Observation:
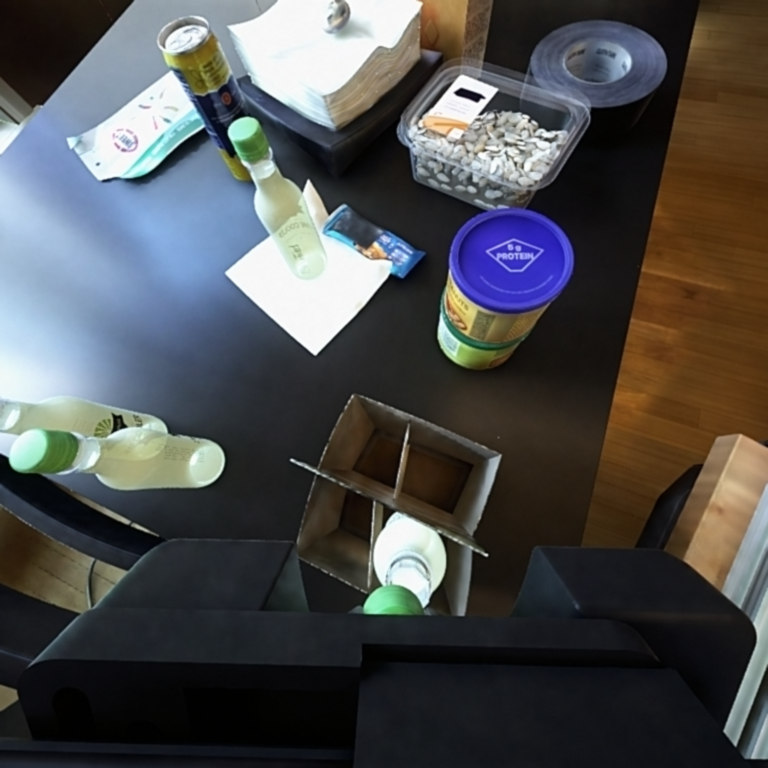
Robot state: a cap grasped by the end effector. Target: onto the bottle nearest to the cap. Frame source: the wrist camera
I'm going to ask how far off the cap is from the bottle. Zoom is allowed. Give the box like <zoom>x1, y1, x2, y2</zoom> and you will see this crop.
<zoom>330, 530, 480, 680</zoom>
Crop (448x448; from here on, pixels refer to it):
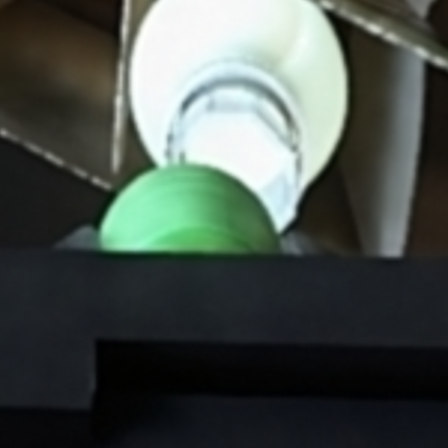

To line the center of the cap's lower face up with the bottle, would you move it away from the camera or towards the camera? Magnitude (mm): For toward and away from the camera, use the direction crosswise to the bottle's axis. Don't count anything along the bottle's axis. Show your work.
Leading end at (189, 264), bottle at (231, 182)
Gap along the axis ≈ 17.4 mm
Pushed straight on, it lands at (196, 217)
Its miss has a component of 41.0 px away from the camera
Scale that way ≈ 7.4 px/mm
Offset = 41.0 / 7.4 = 5.5 mm
Answer: towards, 5.5 mm

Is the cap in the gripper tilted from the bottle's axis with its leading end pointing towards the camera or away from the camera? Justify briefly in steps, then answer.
Leading end at (189, 264)
10 mm back along its center line: (192, 308)
If it were straight, that would be at (184, 296)
The difference has a component of 10.2 px away from the camera
At about 9.26 px/mm, that's 10.2 / 9.26 = 1.1 mm
Its tail end leans asin(1.1 / 10) = 6° that way, so its leading end points towards the camera
Answer: towards

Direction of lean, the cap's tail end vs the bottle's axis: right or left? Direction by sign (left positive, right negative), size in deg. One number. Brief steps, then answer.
Leading end at (189, 264)
10 mm back along its center line: (192, 308)
If it were straight, that would be at (184, 296)
The difference has a component of 9.3 px right
At about 8.02 px/mm, that's 9.3 / 8.02 = 1.2 mm
Its tail end leans asin(1.2 / 10) = 7° that way, so its leading end points left
Answer: -7
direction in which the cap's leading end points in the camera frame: [-0.01, 0.16, 0.99]
